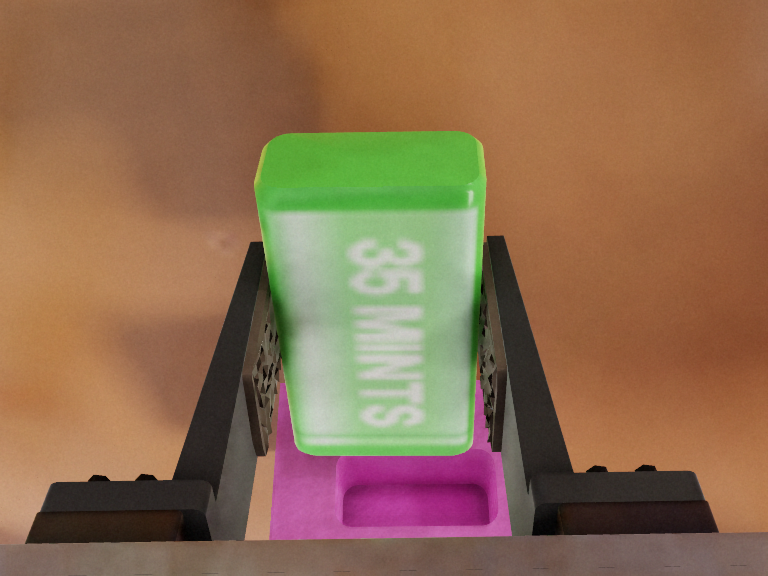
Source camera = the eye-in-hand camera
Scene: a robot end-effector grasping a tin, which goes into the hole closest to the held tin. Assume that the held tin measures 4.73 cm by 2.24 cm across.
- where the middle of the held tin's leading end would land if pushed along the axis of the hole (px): (387, 473)

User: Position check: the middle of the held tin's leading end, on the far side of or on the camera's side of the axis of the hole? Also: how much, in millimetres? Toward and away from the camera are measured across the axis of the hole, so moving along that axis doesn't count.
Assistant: far side, 4.5 mm

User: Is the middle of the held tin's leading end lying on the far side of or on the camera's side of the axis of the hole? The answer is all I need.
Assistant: far side

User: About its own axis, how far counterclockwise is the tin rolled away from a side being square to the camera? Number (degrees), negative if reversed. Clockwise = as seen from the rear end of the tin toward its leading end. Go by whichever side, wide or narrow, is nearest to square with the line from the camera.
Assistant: -4
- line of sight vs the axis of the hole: 20°
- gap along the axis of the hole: 36.5 mm

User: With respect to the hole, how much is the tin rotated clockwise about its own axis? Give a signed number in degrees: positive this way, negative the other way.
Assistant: 1
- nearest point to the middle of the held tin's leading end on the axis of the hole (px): (416, 439)
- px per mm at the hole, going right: 3.3

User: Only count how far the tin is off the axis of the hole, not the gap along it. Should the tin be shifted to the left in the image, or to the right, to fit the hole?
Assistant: It should be shifted to the right.

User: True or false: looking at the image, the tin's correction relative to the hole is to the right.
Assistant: True

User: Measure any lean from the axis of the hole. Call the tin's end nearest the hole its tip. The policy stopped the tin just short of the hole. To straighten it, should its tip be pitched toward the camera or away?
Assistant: Its tip should be pitched away from the camera.

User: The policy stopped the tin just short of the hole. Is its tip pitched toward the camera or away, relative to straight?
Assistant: Its tip is pitched toward the camera.

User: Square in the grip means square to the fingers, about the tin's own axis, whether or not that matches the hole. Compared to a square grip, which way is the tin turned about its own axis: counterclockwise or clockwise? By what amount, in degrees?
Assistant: clockwise, 2°
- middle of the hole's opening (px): (415, 487)
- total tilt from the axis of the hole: 16°
